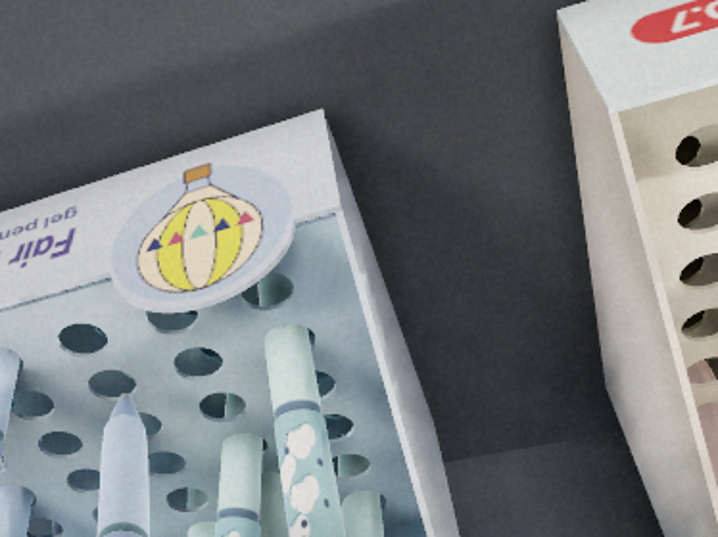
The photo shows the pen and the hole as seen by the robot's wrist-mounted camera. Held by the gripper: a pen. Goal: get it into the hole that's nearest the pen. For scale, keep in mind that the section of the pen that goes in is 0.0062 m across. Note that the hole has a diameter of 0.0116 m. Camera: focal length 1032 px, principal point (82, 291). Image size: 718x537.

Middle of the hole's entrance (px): (112, 385)
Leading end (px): (125, 397)
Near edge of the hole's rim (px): (112, 368)
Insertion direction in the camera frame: [0.05, -0.69, 0.72]
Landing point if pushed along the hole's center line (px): (125, 378)
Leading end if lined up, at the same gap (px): (111, 403)
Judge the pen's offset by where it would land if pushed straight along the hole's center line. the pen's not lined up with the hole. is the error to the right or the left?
to the right
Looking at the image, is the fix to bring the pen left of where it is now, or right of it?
The fix is to bring it left.
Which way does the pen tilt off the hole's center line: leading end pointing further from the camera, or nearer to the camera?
Further
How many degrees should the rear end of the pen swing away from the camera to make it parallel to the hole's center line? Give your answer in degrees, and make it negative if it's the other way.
16
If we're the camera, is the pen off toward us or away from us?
toward us
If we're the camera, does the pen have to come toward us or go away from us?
away from us
